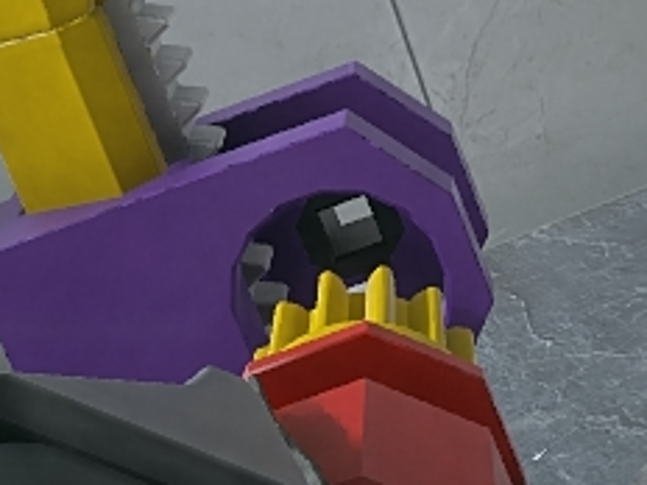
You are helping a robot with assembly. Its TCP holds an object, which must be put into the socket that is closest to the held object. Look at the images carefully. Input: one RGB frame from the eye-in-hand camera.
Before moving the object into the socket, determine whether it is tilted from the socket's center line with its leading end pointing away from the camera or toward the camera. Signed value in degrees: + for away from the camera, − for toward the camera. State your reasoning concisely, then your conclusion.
If it were straight, the object would be seen about 21° from end-on
It's seen about 22° from end-on
Its tail end leans 22 - 21 = 1° away from the camera, so its leading end points toward the camera
So: -1
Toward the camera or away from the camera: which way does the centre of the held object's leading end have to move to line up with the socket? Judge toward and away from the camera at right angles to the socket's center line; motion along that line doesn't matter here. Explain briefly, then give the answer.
Leading end at [369, 298], socket at [349, 227]
Gap along the axis ≈ 32.6 mm
Pushed straight in, it lands at [377, 217]
Its miss has a component of 13.3 px toward the camera
Scale that way ≈ 6.4 px/mm
Offset = 13.3 / 6.4 = 2.1 mm
So: Away
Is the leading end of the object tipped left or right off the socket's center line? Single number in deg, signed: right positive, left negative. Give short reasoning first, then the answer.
Leading end at [369, 298]
30 mm back along its center line: [365, 396]
If it were straight, that would be at [359, 393]
The difference has a component of 6.3 px right
At about 8.63 px/mm, that's 6.3 / 8.63 = 0.7 mm
Its tail end leans asin(0.7 / 30) = 1° that way, so its leading end points left
So: -1
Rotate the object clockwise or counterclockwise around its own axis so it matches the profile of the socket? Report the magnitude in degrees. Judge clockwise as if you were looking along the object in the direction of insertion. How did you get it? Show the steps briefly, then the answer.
Across its leading end, its midline runs from [350, 305] to [388, 291]
Matched to the socket, that would run from [349, 304] to [388, 291]
So it's rolled about 1° counterclockwise
So: 1° clockwise
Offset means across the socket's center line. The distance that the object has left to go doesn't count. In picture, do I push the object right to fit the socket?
No
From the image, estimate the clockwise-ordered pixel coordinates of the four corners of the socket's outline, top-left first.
[317, 212], [365, 196], [382, 242], [334, 258]
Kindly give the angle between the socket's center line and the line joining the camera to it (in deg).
19
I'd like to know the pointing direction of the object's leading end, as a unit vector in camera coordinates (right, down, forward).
[-0.02, -0.24, 0.97]
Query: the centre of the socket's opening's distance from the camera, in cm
28.2 cm
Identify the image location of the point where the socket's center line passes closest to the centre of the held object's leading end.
[338, 309]
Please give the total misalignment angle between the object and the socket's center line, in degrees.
2
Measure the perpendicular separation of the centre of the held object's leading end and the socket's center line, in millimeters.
4.4
